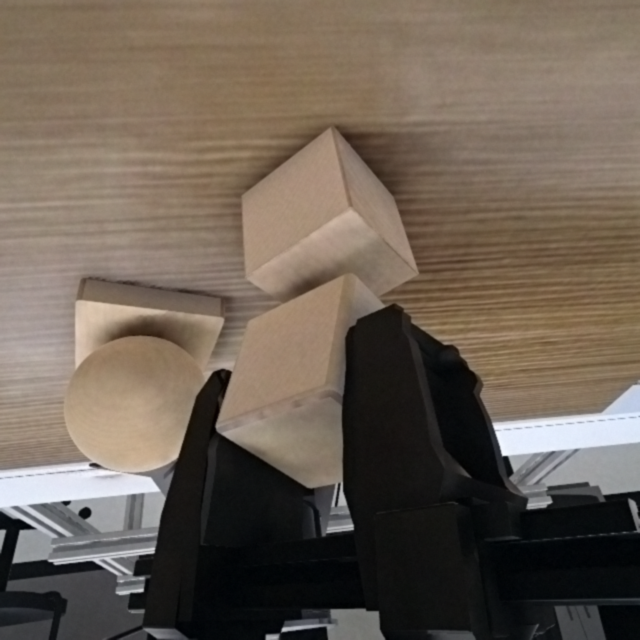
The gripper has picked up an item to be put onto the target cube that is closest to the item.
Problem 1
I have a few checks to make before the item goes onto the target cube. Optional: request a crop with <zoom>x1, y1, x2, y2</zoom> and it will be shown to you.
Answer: <zoom>130, 150, 510, 530</zoom>
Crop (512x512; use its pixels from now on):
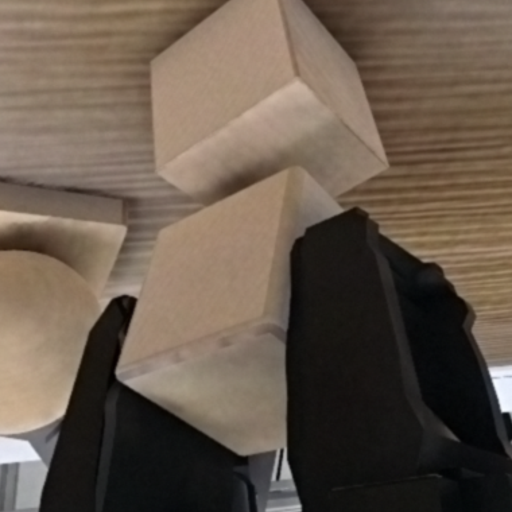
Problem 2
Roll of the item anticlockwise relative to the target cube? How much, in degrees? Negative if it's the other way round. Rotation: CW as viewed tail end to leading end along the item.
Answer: 1
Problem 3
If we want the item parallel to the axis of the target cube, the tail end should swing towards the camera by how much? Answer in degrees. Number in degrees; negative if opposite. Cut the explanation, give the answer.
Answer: -8
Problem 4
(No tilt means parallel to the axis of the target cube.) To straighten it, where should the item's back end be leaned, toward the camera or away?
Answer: It should be leaned away from the camera.
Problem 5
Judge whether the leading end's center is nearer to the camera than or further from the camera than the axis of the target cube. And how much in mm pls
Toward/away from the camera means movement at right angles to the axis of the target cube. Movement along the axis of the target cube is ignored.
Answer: further, 8.0 mm
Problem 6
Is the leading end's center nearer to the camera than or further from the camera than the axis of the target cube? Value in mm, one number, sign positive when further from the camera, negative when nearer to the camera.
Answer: 8.0
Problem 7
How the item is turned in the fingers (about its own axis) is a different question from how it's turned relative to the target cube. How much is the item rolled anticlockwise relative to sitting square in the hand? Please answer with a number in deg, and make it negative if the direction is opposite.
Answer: -1
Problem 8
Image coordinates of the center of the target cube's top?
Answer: [275, 171]
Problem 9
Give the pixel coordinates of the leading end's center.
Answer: [280, 252]
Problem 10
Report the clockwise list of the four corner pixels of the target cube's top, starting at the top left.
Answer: [152, 174], [298, 75], [391, 168], [257, 242]
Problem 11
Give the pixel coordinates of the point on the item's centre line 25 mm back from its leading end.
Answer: [259, 381]
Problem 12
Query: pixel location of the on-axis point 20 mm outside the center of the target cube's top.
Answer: [292, 267]
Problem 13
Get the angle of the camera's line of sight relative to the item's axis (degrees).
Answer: 50 degrees
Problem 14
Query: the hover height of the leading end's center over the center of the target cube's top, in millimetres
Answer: 11.5 mm
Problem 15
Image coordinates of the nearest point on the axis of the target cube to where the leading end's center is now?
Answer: [284, 224]
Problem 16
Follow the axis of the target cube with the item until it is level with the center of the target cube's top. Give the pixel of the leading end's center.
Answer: [272, 200]
